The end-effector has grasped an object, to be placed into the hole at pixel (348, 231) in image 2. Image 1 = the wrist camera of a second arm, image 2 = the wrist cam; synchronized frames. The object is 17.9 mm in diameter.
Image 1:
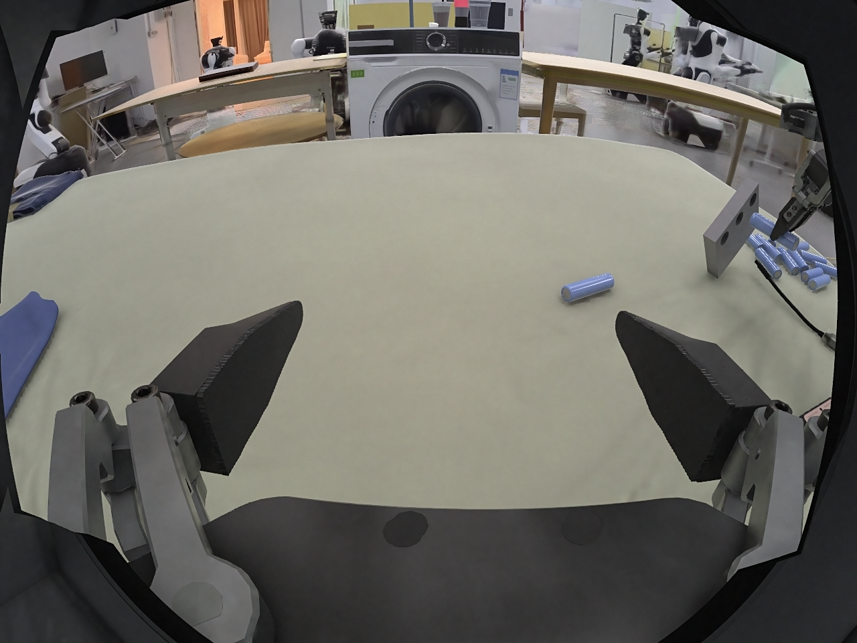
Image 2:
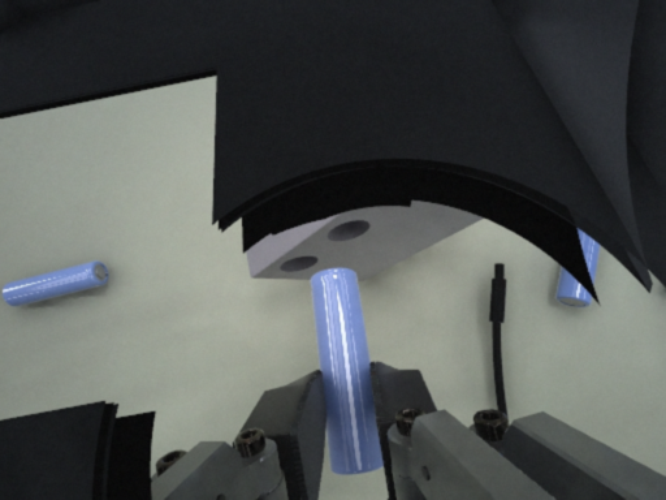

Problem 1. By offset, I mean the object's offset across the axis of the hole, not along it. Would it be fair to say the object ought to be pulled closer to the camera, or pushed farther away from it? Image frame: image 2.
pushed
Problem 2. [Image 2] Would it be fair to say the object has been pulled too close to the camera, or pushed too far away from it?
pulled
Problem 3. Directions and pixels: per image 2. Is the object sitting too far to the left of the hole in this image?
Yes
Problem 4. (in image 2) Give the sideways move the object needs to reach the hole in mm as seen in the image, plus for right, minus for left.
+11 mm
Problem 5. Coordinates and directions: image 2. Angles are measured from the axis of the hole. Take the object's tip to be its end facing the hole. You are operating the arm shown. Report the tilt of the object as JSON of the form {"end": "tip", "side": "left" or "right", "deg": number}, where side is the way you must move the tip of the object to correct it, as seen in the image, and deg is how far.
{"end": "tip", "side": "left", "deg": 7}
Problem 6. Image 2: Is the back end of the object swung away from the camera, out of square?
No
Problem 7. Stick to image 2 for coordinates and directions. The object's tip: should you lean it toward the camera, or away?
toward
